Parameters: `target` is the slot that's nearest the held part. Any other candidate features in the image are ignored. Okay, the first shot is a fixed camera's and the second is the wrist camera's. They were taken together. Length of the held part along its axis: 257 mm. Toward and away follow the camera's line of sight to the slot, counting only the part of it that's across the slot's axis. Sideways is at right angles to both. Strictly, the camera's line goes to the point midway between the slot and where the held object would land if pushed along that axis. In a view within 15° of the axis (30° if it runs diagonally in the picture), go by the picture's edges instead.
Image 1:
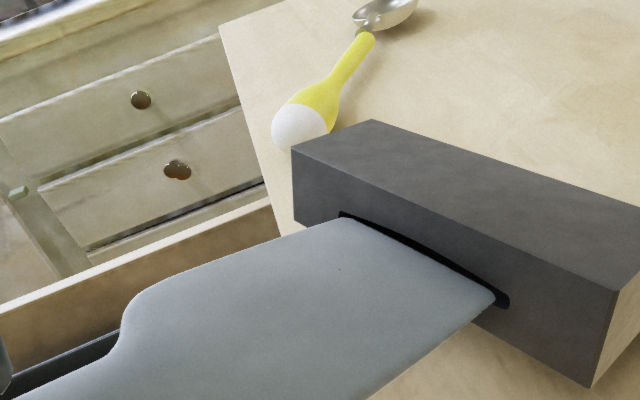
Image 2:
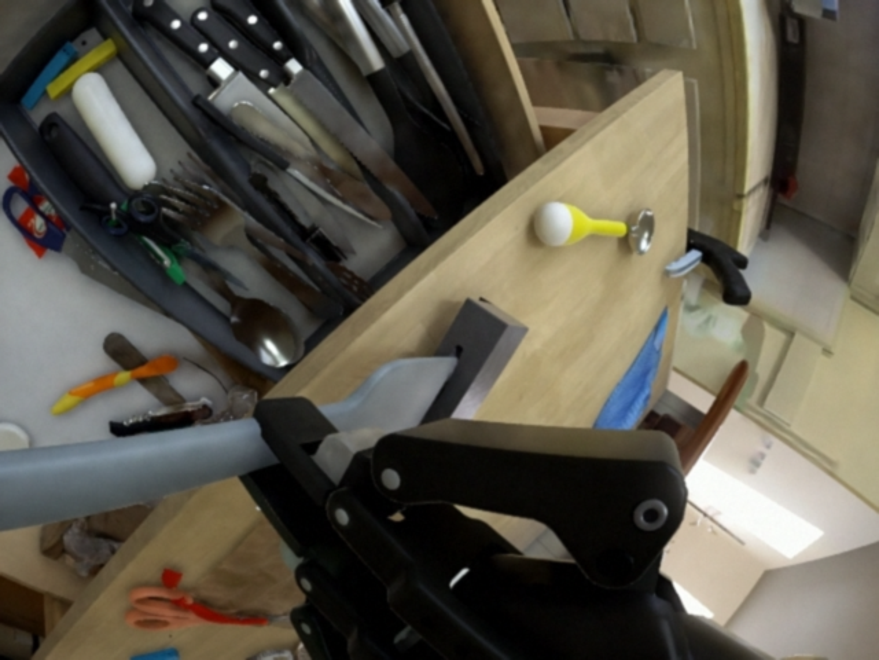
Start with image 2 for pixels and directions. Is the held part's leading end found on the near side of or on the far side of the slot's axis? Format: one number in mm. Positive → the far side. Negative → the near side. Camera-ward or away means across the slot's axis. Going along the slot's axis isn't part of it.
-0.6
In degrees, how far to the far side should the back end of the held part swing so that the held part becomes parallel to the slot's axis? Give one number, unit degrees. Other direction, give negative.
2
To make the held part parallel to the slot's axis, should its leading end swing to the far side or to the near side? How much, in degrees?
near side, 2 degrees
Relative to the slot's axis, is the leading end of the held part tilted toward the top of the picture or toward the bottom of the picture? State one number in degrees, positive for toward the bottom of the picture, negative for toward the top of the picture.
-2
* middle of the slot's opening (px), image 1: [412, 253]
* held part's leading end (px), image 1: [414, 250]
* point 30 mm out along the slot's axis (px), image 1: [335, 299]
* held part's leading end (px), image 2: [434, 397]
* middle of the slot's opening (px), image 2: [434, 391]
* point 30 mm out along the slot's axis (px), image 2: [403, 397]
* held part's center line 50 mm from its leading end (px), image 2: [382, 412]
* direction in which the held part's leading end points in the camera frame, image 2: [0.45, 0.02, 0.89]
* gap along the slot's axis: 1.7 mm
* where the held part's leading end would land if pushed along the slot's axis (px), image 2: [436, 396]
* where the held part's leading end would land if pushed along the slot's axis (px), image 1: [418, 248]
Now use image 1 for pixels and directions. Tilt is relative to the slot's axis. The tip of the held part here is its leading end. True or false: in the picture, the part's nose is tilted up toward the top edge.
False
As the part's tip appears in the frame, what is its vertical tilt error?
Tip tilted down
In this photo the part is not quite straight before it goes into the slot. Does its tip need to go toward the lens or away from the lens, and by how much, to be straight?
Toward the lens, 2°
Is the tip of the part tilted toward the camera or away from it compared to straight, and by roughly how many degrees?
Away from the camera, 2°
